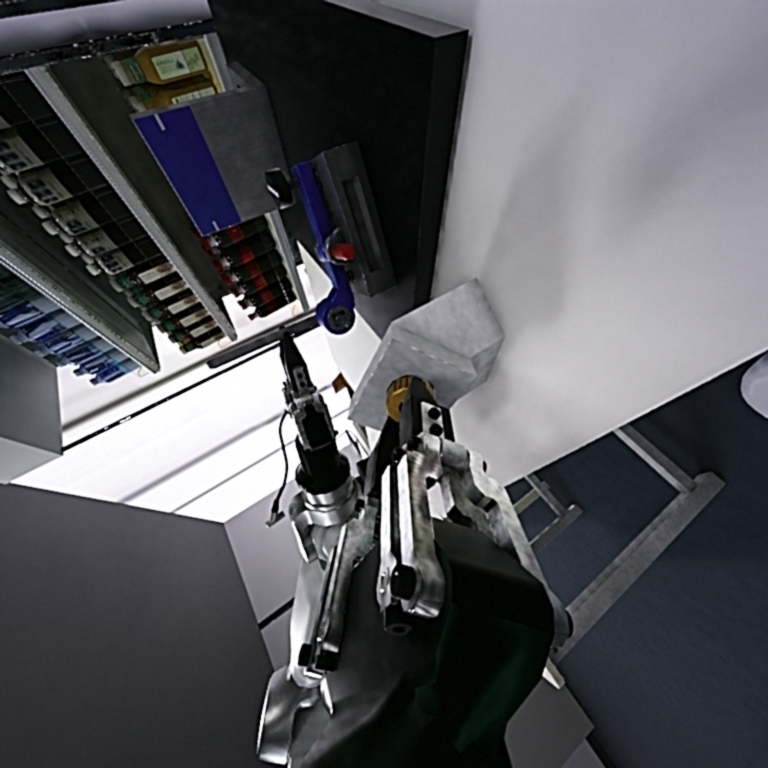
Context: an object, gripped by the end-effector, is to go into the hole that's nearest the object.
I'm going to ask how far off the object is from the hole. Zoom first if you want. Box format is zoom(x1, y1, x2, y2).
zoom(330, 310, 460, 440)
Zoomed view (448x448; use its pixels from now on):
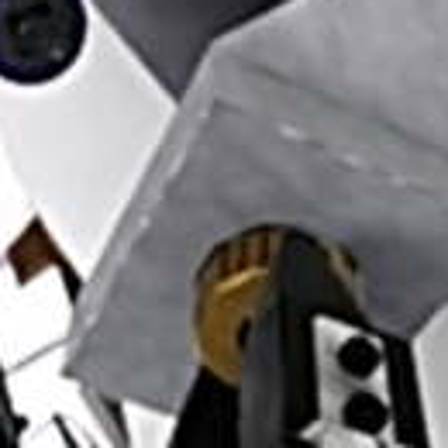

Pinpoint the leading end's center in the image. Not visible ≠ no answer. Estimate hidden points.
x=278, y=295

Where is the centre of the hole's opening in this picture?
x=277, y=293

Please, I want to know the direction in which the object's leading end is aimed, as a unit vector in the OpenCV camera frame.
[0.08, -0.58, 0.81]

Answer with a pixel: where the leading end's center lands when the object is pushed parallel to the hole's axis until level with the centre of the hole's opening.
x=273, y=236

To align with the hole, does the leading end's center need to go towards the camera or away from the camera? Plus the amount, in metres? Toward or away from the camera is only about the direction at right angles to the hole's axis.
Away, 0.0139 m

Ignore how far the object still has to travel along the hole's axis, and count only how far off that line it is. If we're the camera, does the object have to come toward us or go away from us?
away from us
